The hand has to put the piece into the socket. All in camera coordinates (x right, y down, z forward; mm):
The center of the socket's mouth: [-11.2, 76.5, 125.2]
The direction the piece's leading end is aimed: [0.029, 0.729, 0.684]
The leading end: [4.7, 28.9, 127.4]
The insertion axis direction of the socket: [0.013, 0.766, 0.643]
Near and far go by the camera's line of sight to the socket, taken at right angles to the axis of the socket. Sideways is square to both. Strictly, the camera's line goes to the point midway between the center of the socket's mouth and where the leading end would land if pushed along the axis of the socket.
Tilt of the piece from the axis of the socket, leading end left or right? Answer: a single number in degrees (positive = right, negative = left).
1

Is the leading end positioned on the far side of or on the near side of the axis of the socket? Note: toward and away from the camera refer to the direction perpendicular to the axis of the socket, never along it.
far side

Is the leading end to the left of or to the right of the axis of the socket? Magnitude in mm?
19 mm right

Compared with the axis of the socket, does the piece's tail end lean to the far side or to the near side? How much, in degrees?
3° to the near side
